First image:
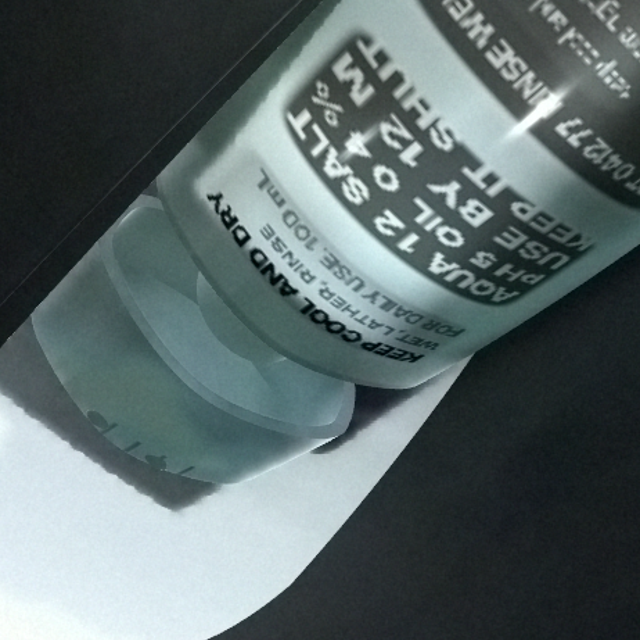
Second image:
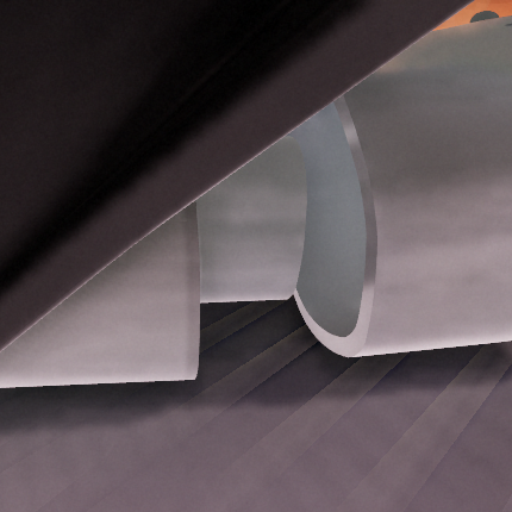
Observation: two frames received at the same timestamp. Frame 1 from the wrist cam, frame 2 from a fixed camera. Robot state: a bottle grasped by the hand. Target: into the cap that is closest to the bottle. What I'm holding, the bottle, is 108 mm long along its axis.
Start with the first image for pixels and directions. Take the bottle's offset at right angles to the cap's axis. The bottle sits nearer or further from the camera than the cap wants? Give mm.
Further, 2.4 mm.
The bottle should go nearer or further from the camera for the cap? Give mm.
Nearer, 2.4 mm.
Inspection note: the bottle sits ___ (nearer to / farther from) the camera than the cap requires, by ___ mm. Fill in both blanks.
Farther from, 2.4 mm
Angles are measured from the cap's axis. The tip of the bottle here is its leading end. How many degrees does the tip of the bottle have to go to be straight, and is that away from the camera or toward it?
6°, toward the camera
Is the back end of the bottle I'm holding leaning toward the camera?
Yes.
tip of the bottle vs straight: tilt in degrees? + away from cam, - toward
+6°
